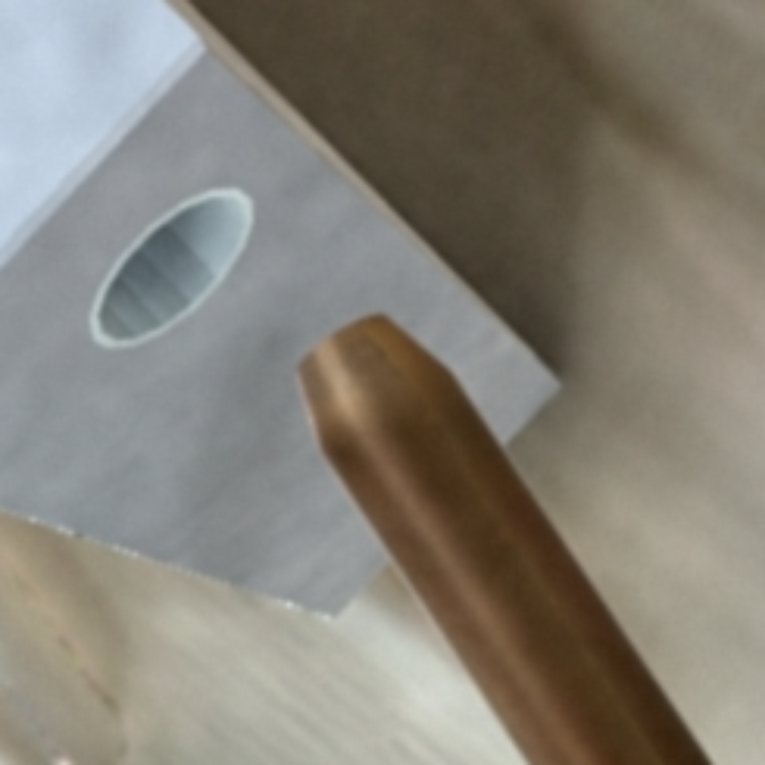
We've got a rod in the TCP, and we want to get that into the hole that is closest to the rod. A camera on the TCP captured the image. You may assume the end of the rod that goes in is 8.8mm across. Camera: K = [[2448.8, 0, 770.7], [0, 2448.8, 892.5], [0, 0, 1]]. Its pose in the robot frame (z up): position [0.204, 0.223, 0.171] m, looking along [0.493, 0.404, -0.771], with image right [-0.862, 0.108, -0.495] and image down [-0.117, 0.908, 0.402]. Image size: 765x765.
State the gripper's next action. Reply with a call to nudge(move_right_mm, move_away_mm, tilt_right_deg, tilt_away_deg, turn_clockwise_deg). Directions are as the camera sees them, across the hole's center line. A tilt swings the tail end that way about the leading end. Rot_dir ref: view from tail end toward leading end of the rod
nudge(-3.8, -1.8, 11, -4, 0)
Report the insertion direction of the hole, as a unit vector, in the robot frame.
[0.72, -0.69, 0.00]
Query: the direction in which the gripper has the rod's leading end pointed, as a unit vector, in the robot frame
[0.57, -0.82, -0.06]
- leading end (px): [342, 346]
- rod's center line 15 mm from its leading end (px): [488, 566]
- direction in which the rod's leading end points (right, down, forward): [-0.55, -0.83, 0.00]
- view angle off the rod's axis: 74°
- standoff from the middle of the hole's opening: 9.3 mm
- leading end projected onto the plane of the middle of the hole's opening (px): [230, 231]
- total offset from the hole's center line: 4.2 mm
